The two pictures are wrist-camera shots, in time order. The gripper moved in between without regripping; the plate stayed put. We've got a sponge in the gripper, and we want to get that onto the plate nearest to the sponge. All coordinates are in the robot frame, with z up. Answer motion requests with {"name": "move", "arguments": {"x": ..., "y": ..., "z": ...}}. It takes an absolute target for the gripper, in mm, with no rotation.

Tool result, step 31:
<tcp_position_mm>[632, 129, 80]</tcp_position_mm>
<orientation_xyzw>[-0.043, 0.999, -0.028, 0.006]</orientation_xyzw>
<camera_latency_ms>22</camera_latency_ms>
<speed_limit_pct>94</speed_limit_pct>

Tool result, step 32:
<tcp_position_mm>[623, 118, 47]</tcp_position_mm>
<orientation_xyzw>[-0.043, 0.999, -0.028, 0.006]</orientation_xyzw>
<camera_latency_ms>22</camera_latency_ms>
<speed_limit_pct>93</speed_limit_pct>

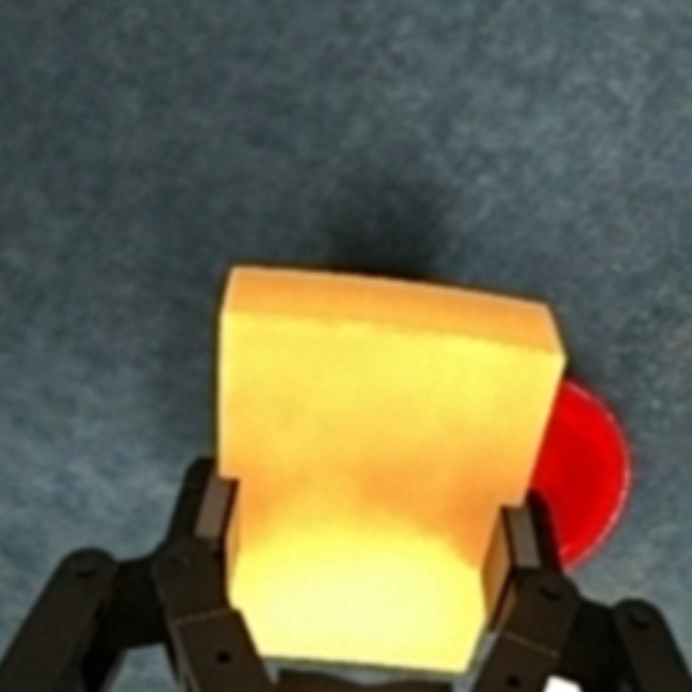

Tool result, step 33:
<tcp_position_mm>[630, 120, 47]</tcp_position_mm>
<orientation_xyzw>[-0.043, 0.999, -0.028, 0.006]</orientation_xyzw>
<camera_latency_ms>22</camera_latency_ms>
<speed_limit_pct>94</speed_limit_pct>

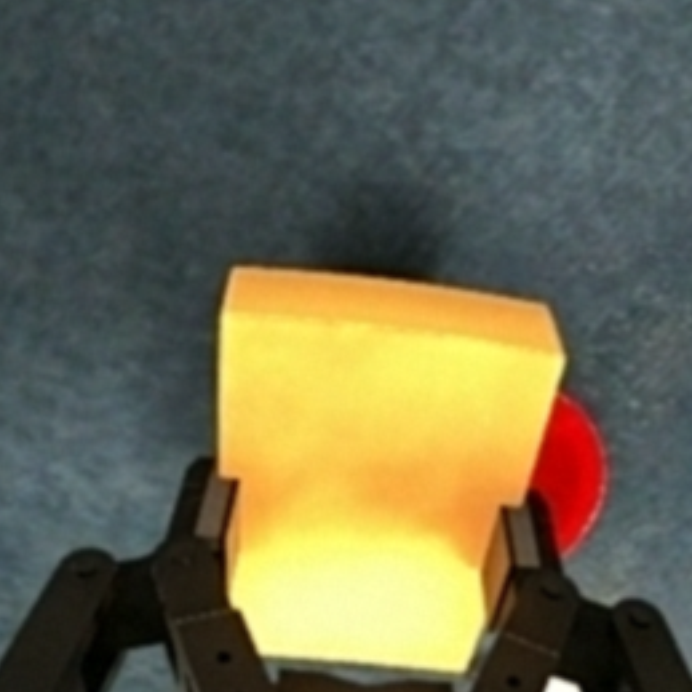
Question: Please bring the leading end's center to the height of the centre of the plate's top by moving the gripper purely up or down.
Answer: {"name": "move", "arguments": {"x": 630, "y": 120, "z": 25}}
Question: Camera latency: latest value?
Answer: 22 ms
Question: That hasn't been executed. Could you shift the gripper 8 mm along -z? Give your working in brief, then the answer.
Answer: Now at [630, 120, 47]
Move by [0, 0, -8]
x: 630 + 0 = 630
y: 120 + 0 = 120
z: 47 - 8 = 39
Final answer: {"name": "move", "arguments": {"x": 630, "y": 120, "z": 39}}
